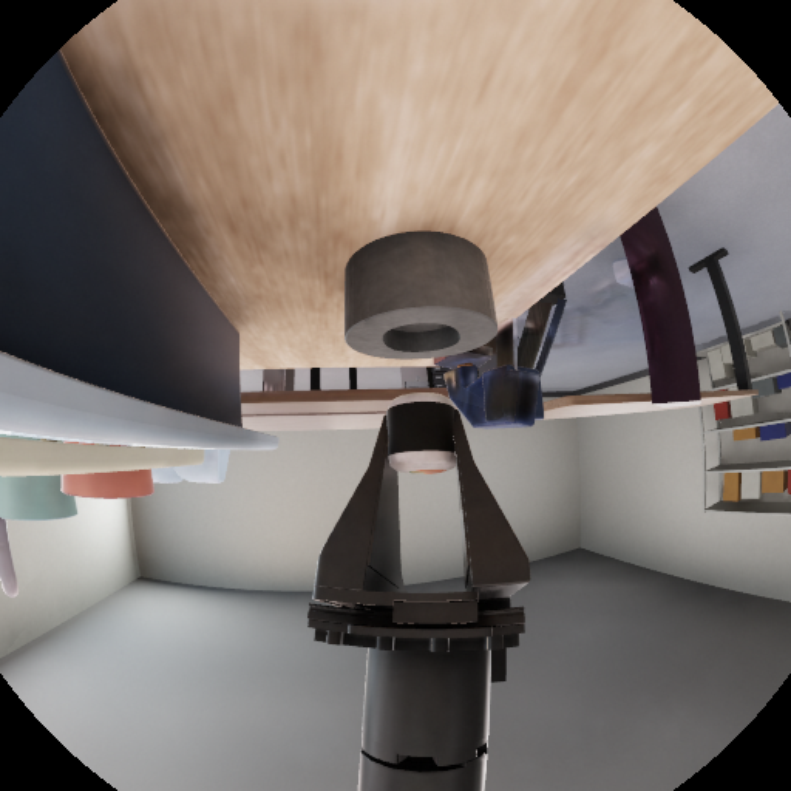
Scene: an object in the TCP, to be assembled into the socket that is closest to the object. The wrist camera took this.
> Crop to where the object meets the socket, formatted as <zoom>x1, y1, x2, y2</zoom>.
<zoom>330, 270, 570, 510</zoom>
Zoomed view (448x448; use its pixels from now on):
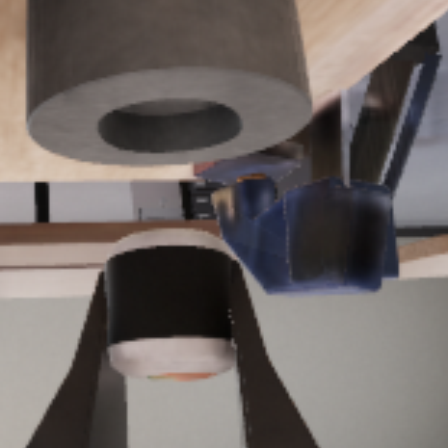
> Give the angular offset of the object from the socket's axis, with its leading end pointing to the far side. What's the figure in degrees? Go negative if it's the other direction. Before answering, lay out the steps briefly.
If it were straight, the object would be seen about 82° from end-on
It's seen about 71° from end-on
Its back end leans 82 - 71 = 11° to the near side, so its leading end points to the far side
Answer: 11
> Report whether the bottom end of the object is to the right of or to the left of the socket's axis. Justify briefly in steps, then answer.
Leading end at [170, 243], socket at [170, 128]
Gap along the axis ≈ 26.9 mm
Pushed straight in, it lands at [163, 143]
Its miss has a component of 7.8 px left
Scale that way ≈ 3.88 px/mm
Offset = 7.8 / 3.88 = 2.0 mm
Answer: Left
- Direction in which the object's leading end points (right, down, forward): [-0.02, -0.94, 0.33]
